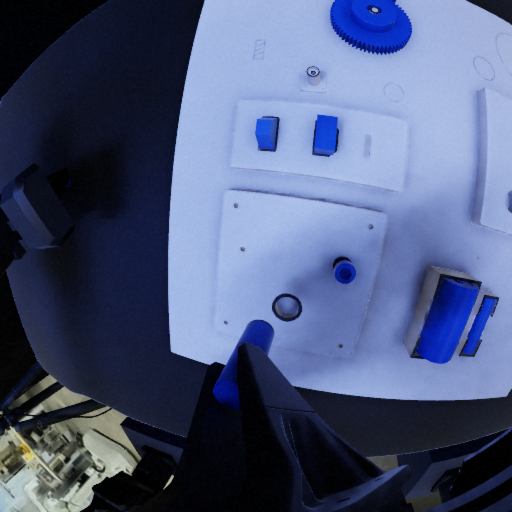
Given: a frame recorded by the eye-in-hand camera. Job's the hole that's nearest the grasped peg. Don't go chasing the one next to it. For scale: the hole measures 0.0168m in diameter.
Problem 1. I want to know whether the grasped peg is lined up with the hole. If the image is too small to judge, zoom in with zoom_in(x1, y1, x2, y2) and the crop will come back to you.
zoom_in(160, 230, 330, 400)
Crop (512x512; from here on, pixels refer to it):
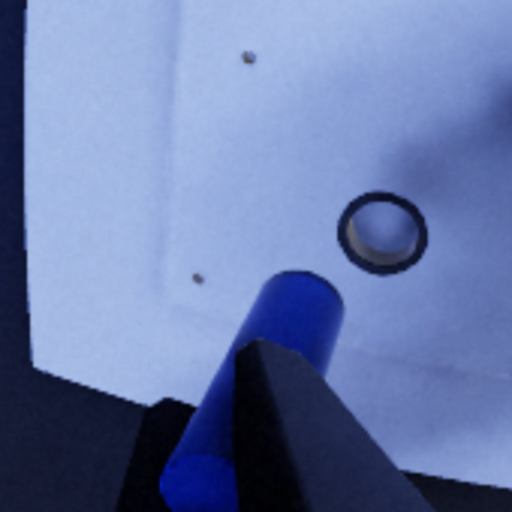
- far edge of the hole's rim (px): (371, 264)
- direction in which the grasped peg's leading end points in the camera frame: [0.23, -0.25, 0.94]
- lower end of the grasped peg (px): (301, 306)
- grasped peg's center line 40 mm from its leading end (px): (238, 453)
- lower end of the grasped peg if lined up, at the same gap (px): (349, 341)
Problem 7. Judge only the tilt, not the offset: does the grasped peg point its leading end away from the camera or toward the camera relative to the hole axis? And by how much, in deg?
toward, 1°
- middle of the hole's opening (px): (382, 235)
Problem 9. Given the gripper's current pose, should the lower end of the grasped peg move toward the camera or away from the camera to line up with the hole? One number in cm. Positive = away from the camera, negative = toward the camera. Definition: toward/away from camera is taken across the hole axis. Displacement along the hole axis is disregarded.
+0.3
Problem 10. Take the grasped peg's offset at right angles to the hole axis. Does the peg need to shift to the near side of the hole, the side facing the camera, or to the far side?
far
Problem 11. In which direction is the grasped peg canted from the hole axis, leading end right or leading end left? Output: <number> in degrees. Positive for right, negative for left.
-1
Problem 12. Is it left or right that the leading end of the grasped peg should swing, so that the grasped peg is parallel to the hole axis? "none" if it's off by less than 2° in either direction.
none
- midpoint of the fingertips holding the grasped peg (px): (222, 386)
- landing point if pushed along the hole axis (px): (346, 207)
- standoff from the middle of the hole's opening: 4.6 cm
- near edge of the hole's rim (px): (394, 204)
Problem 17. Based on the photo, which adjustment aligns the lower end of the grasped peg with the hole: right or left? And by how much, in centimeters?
right, 1.0 cm
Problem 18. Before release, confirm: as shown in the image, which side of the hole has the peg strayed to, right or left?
Left
